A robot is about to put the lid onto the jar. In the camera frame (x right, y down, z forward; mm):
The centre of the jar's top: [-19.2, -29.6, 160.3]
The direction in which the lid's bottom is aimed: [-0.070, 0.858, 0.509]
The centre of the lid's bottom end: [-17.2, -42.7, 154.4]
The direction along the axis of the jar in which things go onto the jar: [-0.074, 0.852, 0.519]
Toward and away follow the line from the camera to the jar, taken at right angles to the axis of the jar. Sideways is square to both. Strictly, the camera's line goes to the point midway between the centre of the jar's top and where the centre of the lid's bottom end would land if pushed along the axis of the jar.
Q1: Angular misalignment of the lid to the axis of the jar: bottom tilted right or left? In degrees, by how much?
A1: 0 deg
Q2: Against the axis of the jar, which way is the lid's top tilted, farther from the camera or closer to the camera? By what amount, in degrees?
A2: Farther, 1 deg
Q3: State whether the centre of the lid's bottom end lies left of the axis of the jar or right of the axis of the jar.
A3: Right
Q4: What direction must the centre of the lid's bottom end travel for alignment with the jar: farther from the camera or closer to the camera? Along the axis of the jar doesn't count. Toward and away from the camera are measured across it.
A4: Closer
